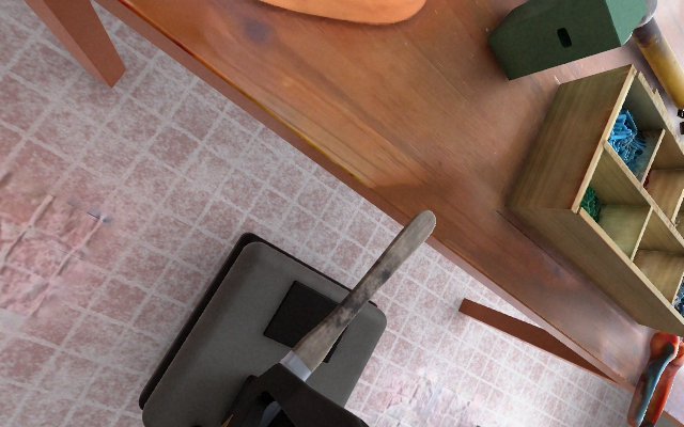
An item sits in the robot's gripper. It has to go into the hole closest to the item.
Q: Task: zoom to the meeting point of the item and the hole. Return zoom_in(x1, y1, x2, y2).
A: zoom_in(284, 0, 684, 400)
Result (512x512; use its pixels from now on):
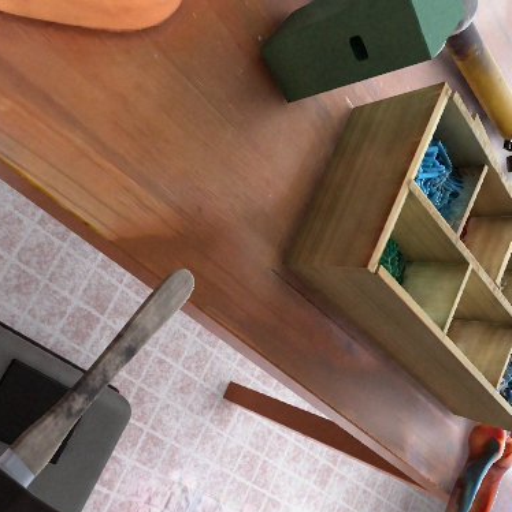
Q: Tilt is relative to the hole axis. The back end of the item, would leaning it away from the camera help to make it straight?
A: Yes
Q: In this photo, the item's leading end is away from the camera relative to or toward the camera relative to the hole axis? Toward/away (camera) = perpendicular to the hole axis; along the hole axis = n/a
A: toward
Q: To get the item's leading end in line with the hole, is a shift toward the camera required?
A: no
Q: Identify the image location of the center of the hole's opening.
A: (358, 48)
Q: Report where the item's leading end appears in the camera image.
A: (188, 274)
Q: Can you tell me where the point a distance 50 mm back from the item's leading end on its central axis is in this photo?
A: (120, 351)
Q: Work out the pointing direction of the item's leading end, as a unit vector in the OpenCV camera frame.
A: [0.66, -0.60, 0.46]
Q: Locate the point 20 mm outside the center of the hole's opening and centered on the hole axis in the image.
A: (341, 69)
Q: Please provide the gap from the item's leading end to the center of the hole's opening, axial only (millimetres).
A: 174 mm
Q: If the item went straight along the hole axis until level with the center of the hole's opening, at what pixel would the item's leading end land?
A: (373, 42)
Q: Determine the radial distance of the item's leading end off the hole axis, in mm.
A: 8 mm
